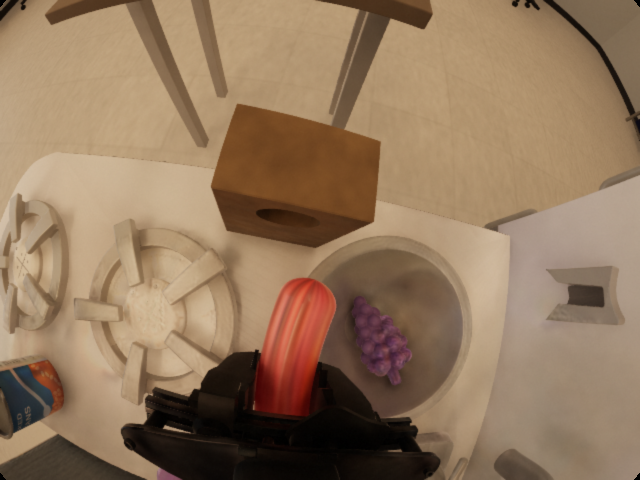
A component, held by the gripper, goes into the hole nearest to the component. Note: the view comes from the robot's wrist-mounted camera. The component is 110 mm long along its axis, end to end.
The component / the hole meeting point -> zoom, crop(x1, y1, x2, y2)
crop(190, 150, 520, 480)
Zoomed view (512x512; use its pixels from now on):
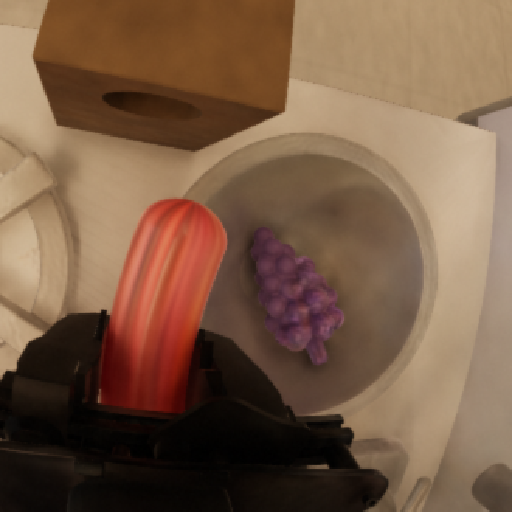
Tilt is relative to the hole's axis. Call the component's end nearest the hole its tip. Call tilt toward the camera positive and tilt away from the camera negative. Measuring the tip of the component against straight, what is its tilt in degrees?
+4.7°
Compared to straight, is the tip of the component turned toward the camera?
Yes
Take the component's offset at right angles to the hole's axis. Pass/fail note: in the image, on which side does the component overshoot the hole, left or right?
Right
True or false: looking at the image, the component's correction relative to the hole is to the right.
False
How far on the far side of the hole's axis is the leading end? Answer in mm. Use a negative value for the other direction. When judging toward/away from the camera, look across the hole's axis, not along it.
-6
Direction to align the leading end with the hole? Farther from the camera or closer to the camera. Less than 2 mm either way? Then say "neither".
farther
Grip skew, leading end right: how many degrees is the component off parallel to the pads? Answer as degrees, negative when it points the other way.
-0.5
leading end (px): (183, 198)
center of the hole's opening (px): (151, 106)
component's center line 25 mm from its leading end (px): (171, 283)
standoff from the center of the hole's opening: 26 mm
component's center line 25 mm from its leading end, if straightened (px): (170, 284)
